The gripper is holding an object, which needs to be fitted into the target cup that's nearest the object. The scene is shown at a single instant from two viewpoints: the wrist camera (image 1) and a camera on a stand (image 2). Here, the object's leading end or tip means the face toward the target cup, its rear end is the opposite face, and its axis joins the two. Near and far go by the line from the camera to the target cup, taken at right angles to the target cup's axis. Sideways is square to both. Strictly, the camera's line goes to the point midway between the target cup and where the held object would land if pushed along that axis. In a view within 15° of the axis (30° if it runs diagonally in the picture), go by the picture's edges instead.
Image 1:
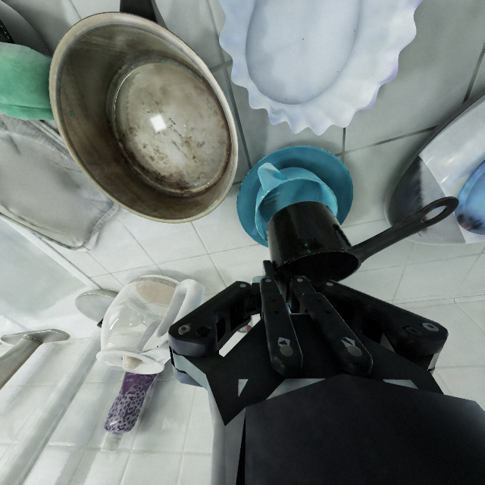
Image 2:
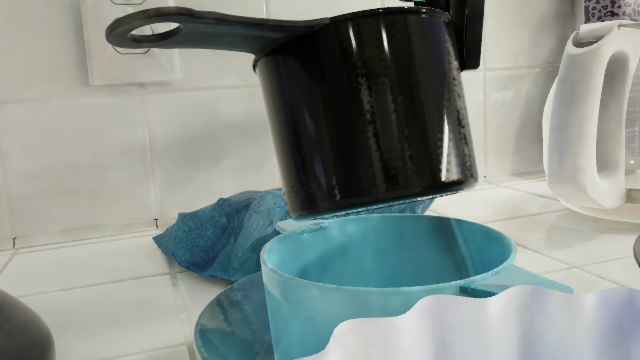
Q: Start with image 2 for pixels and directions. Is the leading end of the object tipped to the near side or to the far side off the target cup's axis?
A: near side

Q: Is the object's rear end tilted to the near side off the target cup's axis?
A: no

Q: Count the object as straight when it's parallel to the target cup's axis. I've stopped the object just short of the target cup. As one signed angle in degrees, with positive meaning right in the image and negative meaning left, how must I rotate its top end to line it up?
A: 8.2°

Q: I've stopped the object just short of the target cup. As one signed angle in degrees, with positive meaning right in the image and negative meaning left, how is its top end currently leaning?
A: -8.2°
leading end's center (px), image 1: (297, 224)
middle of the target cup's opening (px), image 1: (295, 218)
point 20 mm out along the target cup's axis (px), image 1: (298, 227)
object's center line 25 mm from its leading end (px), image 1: (304, 242)
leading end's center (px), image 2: (383, 206)
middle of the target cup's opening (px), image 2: (384, 244)
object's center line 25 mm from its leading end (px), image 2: (371, 140)
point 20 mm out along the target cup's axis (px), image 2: (382, 192)
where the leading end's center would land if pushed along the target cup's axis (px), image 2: (385, 245)
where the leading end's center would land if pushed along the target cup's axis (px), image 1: (295, 217)
